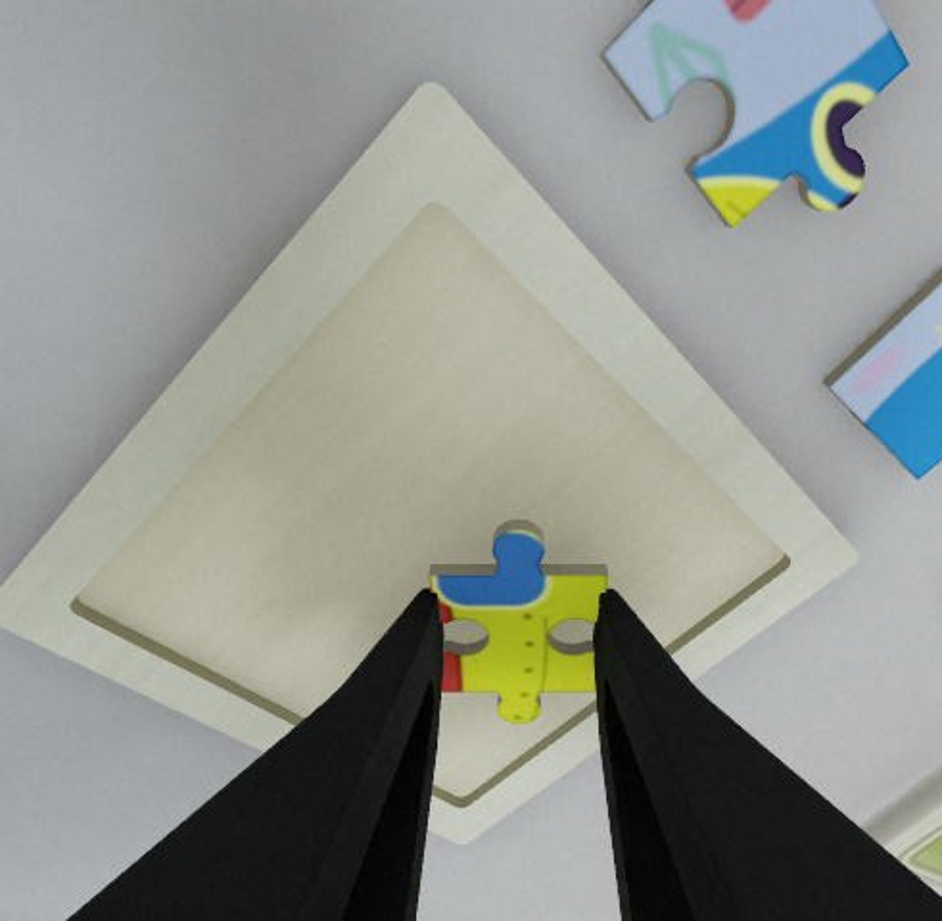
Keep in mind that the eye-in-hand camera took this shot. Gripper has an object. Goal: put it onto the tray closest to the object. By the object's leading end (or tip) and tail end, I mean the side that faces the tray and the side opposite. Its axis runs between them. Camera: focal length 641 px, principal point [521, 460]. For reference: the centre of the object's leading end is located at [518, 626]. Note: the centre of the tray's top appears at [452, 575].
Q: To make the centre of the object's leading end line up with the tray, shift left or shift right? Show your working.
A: Leading end at [518, 626], tray at [452, 575]
Gap along the axis ≈ 5.0 mm
Pushed straight on, it lands at [515, 607]
Its miss has a component of 60.0 px right
Scale that way ≈ 5.6 px/mm
Offset = 60.0 / 5.6 = 10.7 mm
Final answer: Left
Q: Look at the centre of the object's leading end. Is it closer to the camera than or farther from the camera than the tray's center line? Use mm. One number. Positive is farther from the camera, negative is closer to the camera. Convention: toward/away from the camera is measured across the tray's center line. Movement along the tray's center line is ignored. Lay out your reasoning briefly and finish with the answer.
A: Leading end at [518, 626], tray at [452, 575]
Gap along the axis ≈ 5.0 mm
Pushed straight on, it lands at [515, 607]
Its miss has a component of 39.4 px farther from the camera
Scale that way ≈ 4.37 px/mm
Offset = 39.4 / 4.37 = 9.0 mm
Final answer: 9.0
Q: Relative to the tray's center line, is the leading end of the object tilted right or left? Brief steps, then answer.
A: Leading end at [518, 626]
10 mm back along its center line: [518, 672]
If it were straight, that would be at [525, 669]
The difference has a component of 7.3 px left
At about 6.14 px/mm, that's 7.3 / 6.14 = 1.2 mm
Its tail end leans asin(1.2 / 10) = 7° that way, so its leading end points right
Final answer: Right
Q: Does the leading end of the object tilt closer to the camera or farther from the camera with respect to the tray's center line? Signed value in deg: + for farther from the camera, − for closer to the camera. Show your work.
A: If it were straight, the object would be seen about 43° from end-on
It's seen about 47° from end-on
Its tail end leans 47 - 43 = 4° farther from the camera, so its leading end points closer to the camera
Final answer: -4
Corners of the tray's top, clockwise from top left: [435, 190], [789, 555], [462, 800], [70, 598]
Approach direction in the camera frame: [-0.12, -0.47, 0.87]
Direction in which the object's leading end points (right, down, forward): [0.00, -0.53, 0.85]
